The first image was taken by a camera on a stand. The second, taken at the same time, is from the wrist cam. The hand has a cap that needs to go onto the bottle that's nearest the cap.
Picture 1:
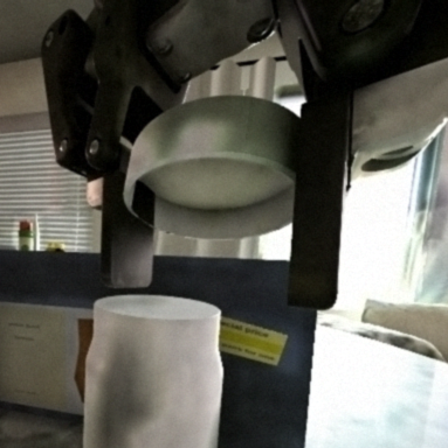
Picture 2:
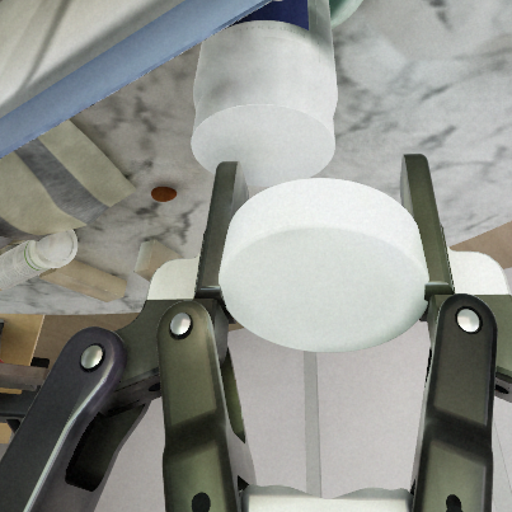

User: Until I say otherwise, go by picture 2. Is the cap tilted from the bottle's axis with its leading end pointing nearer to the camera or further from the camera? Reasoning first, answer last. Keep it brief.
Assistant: If it were straight, the cap would be seen about 66° from end-on
It's seen about 53° from end-on
Its tail end leans 66 - 53 = 13° nearer to the camera, so its leading end points further from the camera
Answer: further
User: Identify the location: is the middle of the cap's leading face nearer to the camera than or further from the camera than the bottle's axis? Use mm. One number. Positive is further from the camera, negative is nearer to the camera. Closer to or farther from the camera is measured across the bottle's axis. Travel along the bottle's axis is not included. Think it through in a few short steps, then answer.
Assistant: Picture 2: leading end at (323, 247), bottle at (263, 149)
Picture 1: leading end at (205, 211), bottle at (156, 303)
Let g be the gap along the axis, d the offset away from picture 2's camera, and s the offset to the right in picture 2
s ≈ 16.5 mm
In picture 2 it looks 24.2 mm out along the axis: 0.83 g + 0.56 d - 0.04 s = 24.2
In picture 1 it looks 28.2 mm out along the axis: 0.98 g - 0.14 d - 0.12 s = 28.2
Solving: g = 30.6 mm, d = -1.0 mm
Answer: -1.0
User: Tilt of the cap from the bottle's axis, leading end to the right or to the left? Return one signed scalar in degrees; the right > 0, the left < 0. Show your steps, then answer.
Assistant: Leading end at (323, 247)
10 mm back along its center line: (323, 283)
If it were straight, that would be at (325, 288)
The difference has a component of 2.6 px to the left
At about 4.15 px/mm, that's 2.6 / 4.15 = 0.6 mm
Its tail end leans asin(0.6 / 10) = 3° that way, so its leading end points to the right
Answer: 3
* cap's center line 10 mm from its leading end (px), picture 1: (209, 180)
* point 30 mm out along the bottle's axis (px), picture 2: (259, 247)
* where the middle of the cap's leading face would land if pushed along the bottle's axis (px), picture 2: (317, 147)
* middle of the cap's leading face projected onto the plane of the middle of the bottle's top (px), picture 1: (198, 312)
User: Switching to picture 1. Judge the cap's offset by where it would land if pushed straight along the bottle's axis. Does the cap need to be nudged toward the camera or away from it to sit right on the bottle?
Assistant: Away from it
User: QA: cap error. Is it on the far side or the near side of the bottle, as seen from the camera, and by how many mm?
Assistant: Near side, 8.9 mm
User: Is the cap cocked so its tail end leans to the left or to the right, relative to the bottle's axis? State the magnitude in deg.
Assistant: 5° right
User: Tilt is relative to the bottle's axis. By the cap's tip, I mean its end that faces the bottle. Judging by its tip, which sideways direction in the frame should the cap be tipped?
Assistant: Right
